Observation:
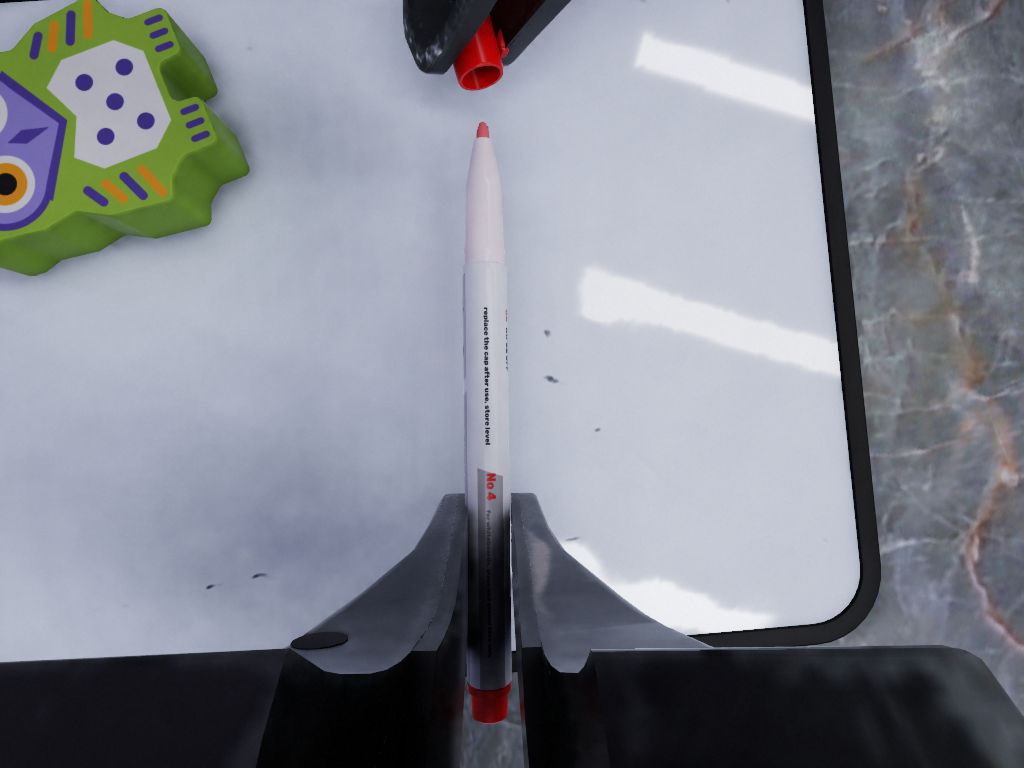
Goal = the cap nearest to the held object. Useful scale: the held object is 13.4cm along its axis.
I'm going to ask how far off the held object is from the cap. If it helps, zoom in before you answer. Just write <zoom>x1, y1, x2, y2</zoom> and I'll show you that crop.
<zoom>360, 60, 590, 290</zoom>
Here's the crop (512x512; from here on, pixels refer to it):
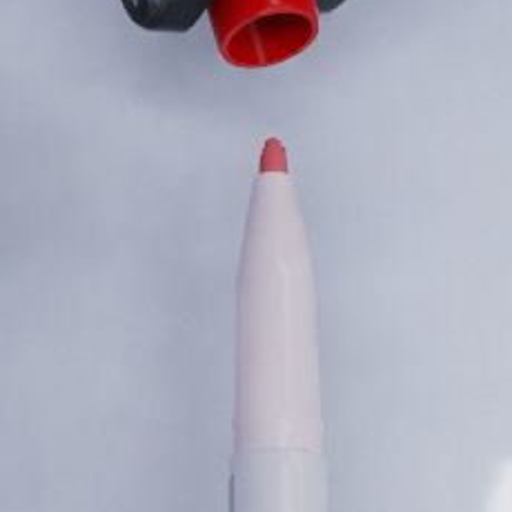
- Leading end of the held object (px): (273, 138)
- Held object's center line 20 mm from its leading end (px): (276, 334)
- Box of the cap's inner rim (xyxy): [227, 12, 312, 64]
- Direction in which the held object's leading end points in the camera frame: [-0.01, -1.00, 0.01]
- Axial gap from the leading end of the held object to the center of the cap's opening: 8.6 mm
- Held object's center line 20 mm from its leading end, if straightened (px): (324, 327)
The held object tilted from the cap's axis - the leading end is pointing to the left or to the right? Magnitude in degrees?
14.4° right
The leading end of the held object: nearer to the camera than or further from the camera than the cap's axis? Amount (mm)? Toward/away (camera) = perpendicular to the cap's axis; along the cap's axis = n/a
2.4 mm further
